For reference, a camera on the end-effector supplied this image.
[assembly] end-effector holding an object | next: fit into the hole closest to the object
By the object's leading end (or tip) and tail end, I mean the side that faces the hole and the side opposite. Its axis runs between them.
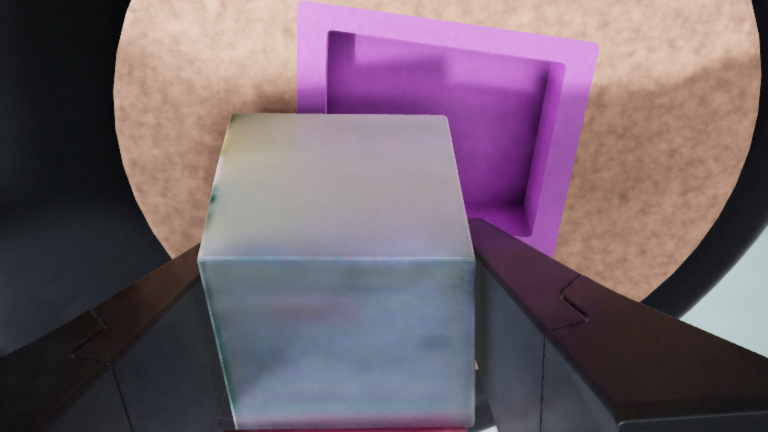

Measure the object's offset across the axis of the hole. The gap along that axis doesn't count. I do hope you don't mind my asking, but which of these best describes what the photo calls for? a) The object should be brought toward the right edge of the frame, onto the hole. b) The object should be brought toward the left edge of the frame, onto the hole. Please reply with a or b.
a
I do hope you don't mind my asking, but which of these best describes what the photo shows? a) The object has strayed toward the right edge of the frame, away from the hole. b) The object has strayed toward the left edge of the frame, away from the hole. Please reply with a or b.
b
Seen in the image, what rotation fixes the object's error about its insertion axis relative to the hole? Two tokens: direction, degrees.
clockwise 7
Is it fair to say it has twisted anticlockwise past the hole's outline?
Yes
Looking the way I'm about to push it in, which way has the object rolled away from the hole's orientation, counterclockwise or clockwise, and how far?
Counterclockwise, 7°.
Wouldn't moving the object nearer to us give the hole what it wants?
Yes
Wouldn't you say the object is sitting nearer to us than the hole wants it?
No
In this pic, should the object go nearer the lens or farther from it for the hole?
Nearer
